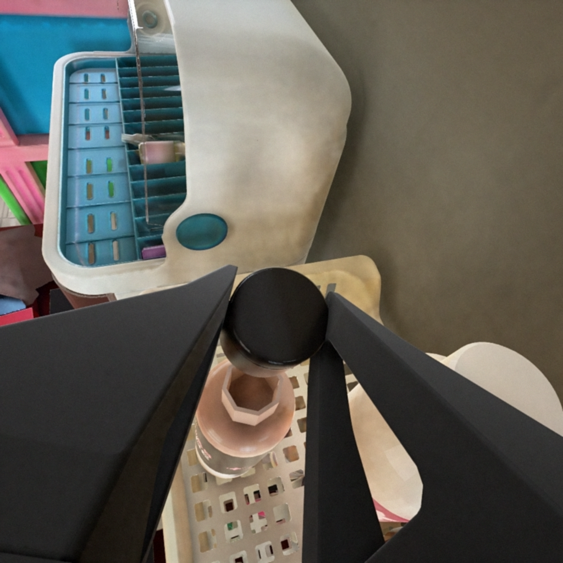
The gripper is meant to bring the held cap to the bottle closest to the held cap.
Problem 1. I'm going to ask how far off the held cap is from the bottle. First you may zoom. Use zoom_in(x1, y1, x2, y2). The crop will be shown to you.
zoom_in(170, 240, 360, 430)
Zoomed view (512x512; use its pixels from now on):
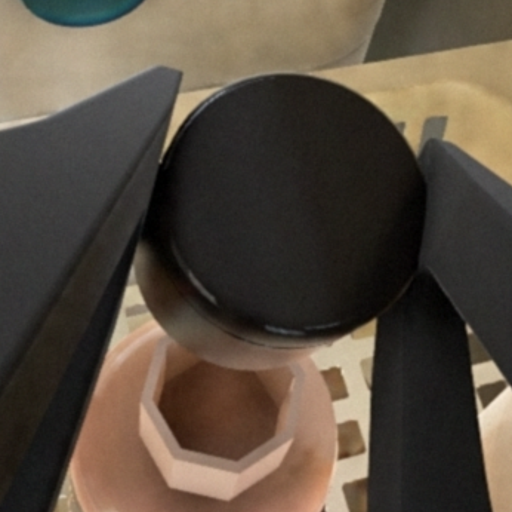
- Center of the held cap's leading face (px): (252, 248)
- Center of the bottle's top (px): (225, 387)
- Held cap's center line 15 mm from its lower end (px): (280, 209)
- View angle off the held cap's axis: 17.7 degrees
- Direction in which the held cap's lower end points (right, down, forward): [-0.23, 0.38, 0.90]
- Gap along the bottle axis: 26.6 mm
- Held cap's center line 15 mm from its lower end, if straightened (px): (268, 182)
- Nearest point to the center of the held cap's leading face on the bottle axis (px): (244, 310)
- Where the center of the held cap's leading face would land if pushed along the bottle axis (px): (231, 333)
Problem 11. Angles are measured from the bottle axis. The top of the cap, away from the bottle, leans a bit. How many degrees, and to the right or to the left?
6.8° to the right
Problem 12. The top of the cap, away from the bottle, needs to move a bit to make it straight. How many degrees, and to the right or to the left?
6.8° to the left
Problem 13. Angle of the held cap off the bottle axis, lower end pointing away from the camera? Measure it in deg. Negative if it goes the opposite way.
+9.6
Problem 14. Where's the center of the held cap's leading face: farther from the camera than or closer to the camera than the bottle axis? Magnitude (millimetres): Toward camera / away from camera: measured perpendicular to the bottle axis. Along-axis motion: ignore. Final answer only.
Farther, 7.3 mm
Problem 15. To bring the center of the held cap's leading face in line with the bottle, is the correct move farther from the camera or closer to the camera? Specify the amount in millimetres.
Closer, 7.3 mm
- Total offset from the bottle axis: 7.3 mm
